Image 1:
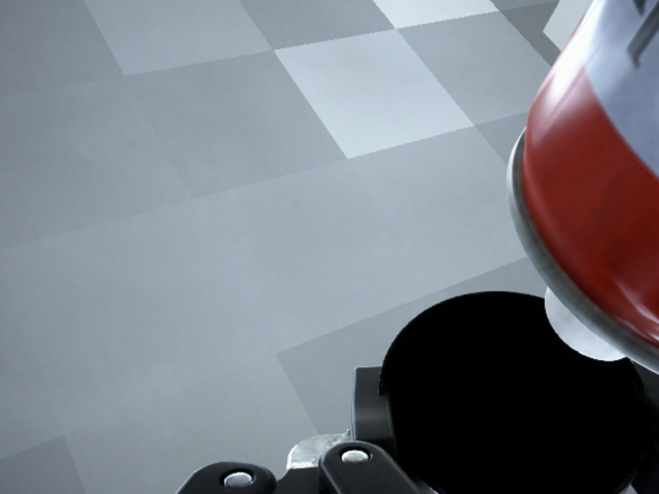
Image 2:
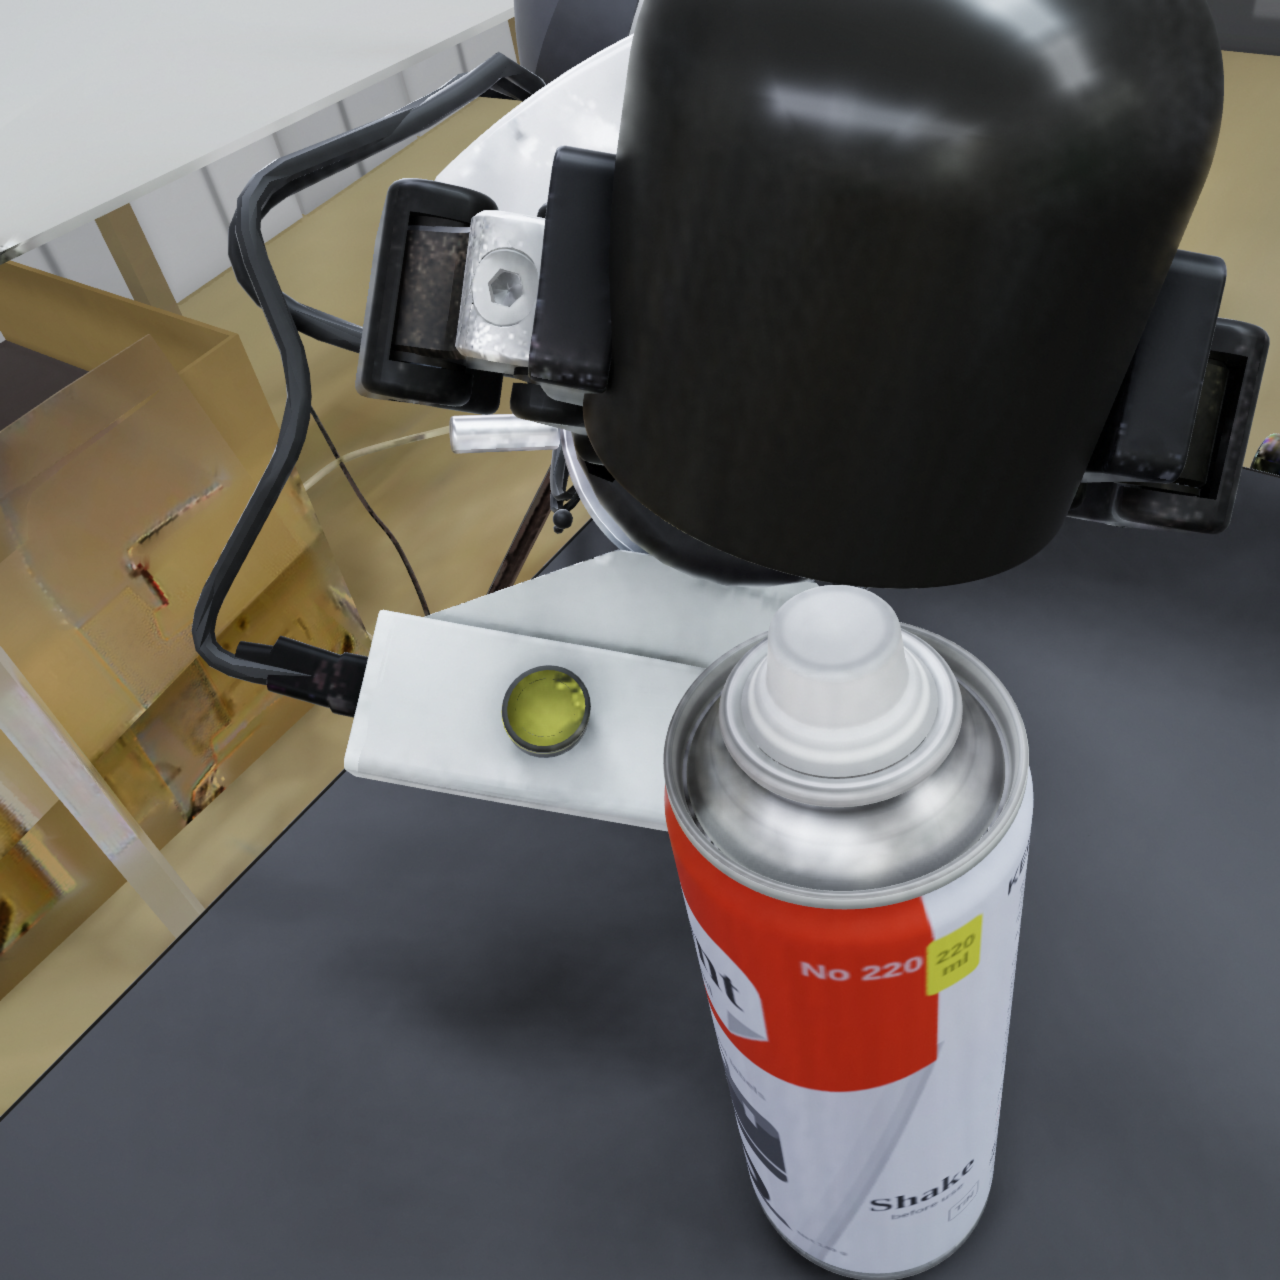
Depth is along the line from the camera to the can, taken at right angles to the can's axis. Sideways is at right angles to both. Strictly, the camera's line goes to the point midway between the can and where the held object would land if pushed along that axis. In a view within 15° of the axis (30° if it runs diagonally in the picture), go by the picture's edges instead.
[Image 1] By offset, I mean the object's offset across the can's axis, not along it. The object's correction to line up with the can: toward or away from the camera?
Toward
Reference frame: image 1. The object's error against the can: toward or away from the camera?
Away
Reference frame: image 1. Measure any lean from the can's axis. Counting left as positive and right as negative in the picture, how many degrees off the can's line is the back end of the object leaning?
-16°
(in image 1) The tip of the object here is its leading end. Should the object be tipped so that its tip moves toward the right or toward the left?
Its tip should move toward the right.
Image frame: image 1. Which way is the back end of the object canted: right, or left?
It's canted right.
